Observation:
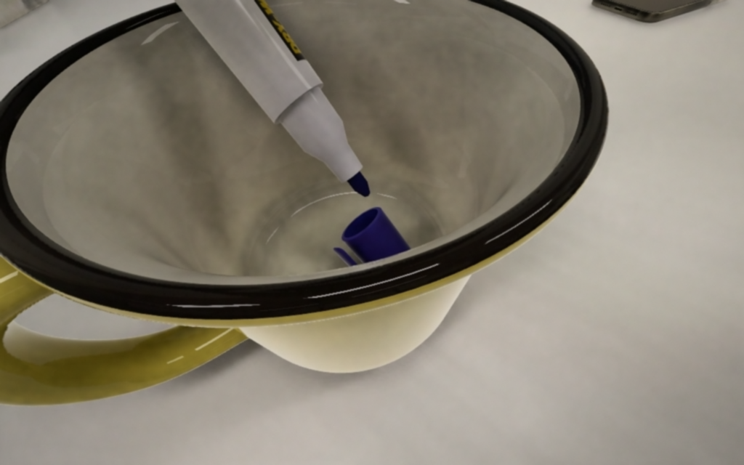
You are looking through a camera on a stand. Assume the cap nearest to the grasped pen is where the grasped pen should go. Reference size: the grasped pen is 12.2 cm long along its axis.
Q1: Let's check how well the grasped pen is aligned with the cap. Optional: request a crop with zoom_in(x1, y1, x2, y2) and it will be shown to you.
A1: zoom_in(280, 100, 460, 280)
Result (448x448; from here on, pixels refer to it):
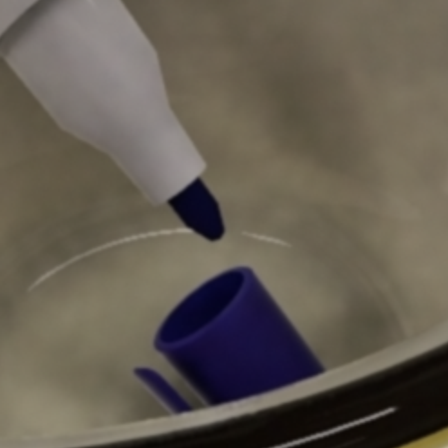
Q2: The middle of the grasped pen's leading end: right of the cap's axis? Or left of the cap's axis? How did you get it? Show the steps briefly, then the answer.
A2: Leading end at (220, 239), cap at (201, 306)
Gap along the axis ≈ 6.7 mm
Pushed straight in, it lands at (254, 283)
Its miss has a component of 55.8 px right
Scale that way ≈ 8.26 px/mm
Offset = 55.8 / 8.26 = 6.8 mm
Final answer: right
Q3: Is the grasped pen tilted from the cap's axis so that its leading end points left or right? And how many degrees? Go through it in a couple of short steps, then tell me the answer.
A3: Leading end at (220, 239)
20 mm back along its center line: (105, 86)
If it were straight, that would be at (104, 86)
The difference has a component of 1.3 px right
At about 9.84 px/mm, that's 1.3 / 9.84 = 0.1 mm
Its rear end leans asin(0.1 / 20) = 0° that way
Final answer: 0°
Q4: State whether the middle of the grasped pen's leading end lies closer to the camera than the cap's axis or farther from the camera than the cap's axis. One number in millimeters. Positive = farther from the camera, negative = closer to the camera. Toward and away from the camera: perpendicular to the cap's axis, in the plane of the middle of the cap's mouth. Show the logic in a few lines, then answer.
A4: Leading end at (220, 239), cap at (201, 306)
Gap along the axis ≈ 6.7 mm
Pushed straight in, it lands at (254, 283)
Its miss has a component of 15.6 px closer to the camera
Scale that way ≈ 2.69 px/mm
Offset = 15.6 / 2.69 = 5.8 mm
Final answer: -5.8
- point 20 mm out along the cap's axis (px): (95, 177)
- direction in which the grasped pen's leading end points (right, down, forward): [0.58, 0.73, 0.36]
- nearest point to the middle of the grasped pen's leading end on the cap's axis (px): (168, 265)
